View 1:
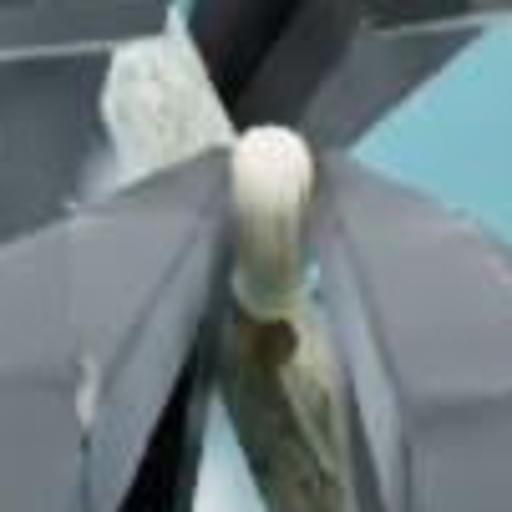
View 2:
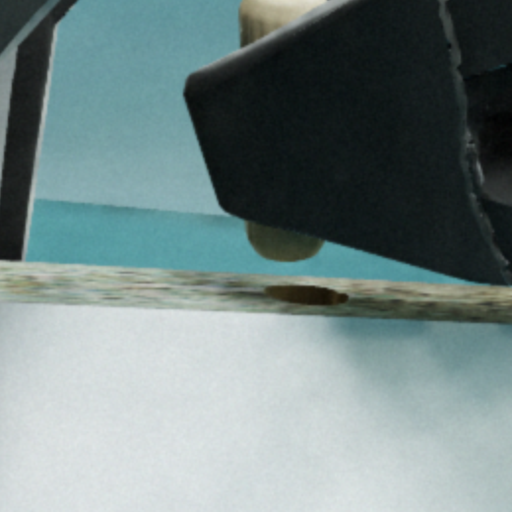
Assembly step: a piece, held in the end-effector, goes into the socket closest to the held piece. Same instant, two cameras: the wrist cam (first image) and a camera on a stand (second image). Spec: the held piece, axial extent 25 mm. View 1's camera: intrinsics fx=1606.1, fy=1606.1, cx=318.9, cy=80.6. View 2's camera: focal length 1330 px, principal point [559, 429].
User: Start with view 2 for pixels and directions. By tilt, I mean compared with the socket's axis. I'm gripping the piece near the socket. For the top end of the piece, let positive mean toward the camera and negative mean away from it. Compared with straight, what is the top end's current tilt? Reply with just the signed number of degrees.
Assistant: 16
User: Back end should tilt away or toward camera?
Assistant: away
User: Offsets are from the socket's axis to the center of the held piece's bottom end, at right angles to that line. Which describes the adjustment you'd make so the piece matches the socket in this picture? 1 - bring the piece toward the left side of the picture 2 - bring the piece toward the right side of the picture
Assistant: 2
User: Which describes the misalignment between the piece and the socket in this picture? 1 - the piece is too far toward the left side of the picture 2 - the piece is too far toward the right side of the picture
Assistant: 1
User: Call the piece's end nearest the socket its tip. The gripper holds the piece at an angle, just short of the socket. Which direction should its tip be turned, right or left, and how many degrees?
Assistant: Left, 3 degrees
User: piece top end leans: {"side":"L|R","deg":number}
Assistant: {"side":"L","deg":3}
